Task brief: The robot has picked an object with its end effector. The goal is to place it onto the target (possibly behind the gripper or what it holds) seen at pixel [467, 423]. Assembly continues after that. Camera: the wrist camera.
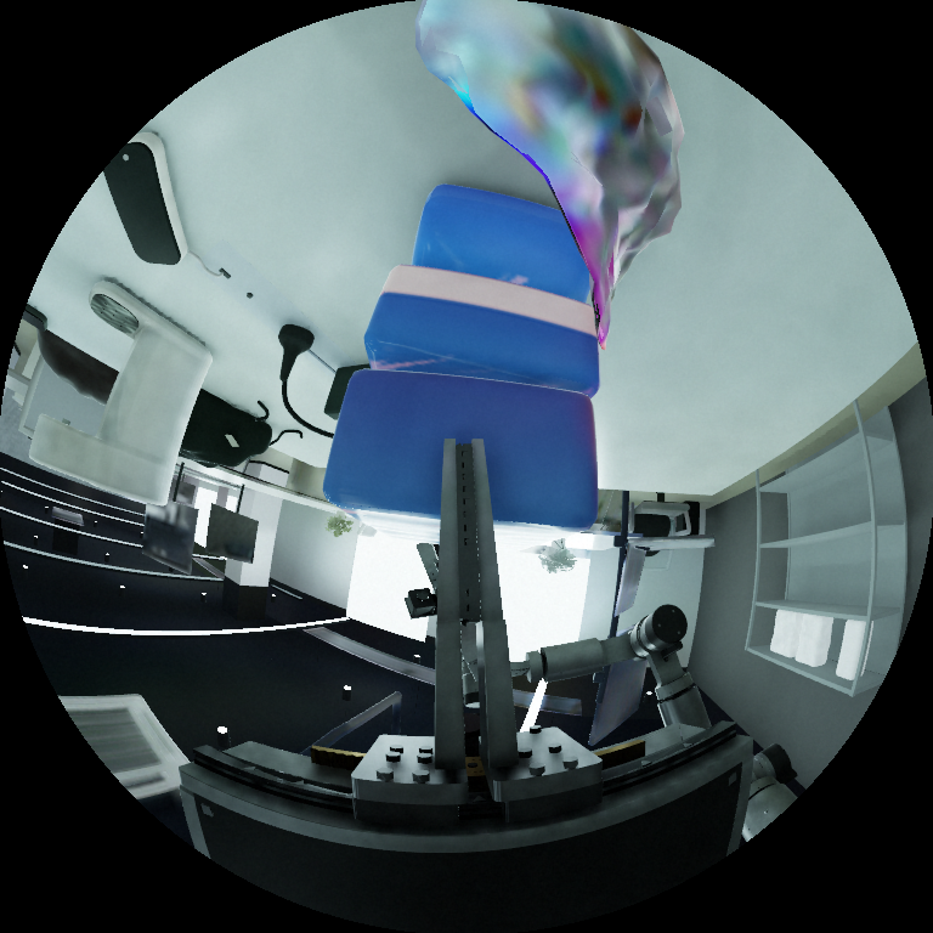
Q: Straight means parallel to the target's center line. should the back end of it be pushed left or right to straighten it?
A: left
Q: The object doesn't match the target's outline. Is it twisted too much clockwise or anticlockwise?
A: anticlockwise
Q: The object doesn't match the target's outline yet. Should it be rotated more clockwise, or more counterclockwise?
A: It should be rotated more clockwise.
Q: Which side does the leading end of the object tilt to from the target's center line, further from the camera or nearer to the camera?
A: Further
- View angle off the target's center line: 68°
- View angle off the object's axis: 67°
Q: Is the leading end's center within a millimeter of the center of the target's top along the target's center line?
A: No
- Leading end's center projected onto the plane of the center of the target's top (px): x=468, y=423
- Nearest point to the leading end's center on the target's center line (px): x=464, y=440
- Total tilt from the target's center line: 5°
